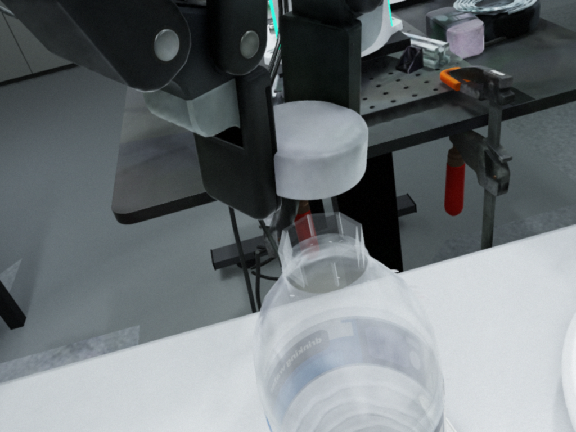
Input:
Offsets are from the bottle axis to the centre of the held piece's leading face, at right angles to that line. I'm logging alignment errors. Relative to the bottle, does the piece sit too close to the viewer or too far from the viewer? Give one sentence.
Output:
It sits too far from the viewer.

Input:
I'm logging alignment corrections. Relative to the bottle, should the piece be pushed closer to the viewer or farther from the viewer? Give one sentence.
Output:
It should be pushed closer to the viewer.

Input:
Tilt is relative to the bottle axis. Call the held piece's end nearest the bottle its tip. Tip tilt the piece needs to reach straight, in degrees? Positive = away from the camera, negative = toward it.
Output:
-3°

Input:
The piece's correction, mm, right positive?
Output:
-1 mm

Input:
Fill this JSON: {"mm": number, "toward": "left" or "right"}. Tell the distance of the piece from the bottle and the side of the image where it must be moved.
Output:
{"mm": 1, "toward": "left"}

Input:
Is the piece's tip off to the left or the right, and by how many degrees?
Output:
The left, 9°
